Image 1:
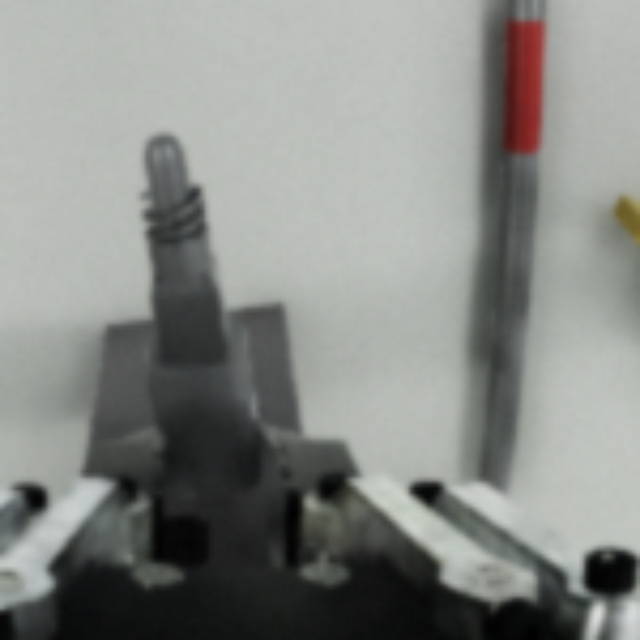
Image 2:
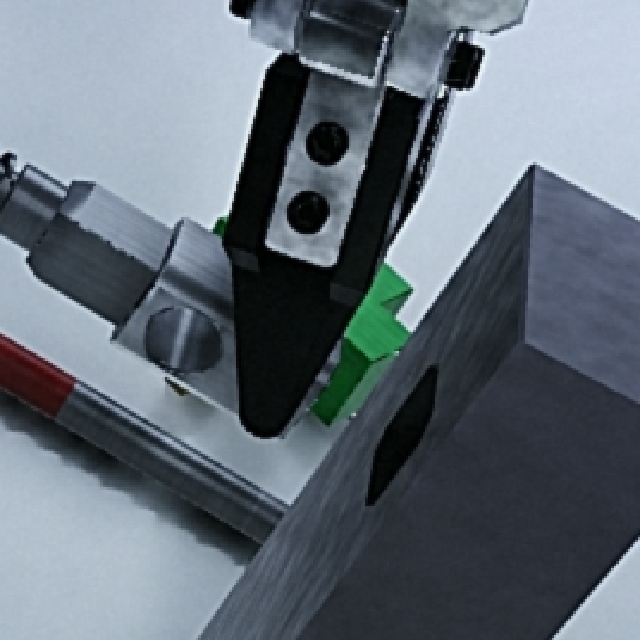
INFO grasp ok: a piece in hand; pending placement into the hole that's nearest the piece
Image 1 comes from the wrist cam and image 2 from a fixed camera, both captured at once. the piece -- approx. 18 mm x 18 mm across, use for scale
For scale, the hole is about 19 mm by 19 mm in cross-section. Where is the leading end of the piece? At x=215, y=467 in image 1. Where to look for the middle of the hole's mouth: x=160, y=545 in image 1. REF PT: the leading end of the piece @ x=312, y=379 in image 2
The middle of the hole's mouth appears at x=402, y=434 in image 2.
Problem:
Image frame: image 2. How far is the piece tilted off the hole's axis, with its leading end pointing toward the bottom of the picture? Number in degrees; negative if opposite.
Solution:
3
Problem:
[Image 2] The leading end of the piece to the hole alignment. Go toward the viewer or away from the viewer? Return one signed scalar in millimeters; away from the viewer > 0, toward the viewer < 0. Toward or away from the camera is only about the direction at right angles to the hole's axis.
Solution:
-14.2
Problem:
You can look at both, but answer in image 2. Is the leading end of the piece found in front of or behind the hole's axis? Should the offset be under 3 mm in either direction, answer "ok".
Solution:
Behind
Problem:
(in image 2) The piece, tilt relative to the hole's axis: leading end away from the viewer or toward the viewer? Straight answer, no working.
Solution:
Away
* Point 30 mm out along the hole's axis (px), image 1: x=137, y=417
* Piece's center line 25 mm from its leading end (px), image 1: x=198, y=361
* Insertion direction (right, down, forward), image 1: [0.17, 0.93, 0.32]
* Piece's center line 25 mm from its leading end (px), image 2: x=169, y=292
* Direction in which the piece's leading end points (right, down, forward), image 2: [0.84, 0.52, 0.15]
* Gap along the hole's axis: 12.5 mm
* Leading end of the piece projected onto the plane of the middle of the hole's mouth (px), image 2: x=386, y=418
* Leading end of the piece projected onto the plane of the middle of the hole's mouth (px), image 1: x=222, y=518
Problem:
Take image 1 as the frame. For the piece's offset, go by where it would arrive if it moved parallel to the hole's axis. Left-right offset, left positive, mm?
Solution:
-13.0 mm
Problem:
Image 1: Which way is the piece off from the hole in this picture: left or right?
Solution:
right
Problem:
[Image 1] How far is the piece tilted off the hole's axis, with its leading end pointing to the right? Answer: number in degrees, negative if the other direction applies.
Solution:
1
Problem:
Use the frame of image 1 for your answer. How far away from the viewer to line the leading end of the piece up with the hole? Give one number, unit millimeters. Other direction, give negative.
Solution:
-5.7
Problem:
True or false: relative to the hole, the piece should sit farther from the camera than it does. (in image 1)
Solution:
False
